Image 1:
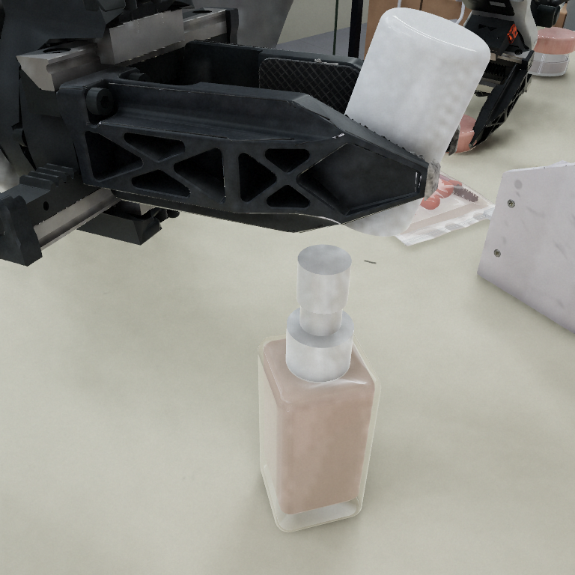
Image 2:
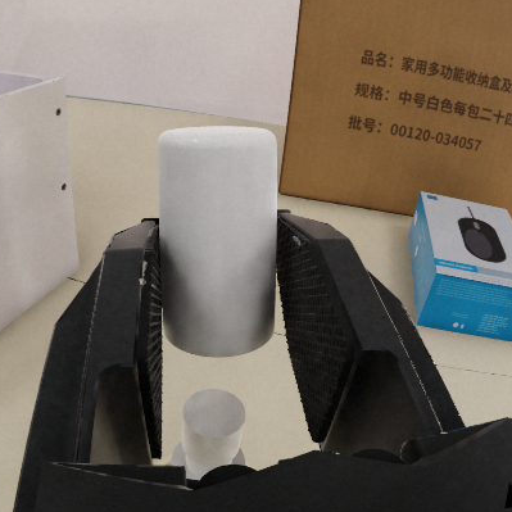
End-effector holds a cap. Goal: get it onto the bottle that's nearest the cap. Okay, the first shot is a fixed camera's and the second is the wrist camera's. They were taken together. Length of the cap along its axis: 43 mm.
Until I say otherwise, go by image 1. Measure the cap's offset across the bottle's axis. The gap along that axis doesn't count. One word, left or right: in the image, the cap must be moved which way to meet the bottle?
left
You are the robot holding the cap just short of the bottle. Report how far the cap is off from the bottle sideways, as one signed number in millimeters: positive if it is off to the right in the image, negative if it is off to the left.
+8.5 mm
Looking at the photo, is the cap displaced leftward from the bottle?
No
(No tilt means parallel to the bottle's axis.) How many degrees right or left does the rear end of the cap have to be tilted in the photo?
15° left.
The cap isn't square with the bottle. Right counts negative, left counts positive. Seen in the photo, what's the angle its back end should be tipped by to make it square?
15°
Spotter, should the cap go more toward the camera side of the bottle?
No
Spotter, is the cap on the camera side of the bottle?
Yes
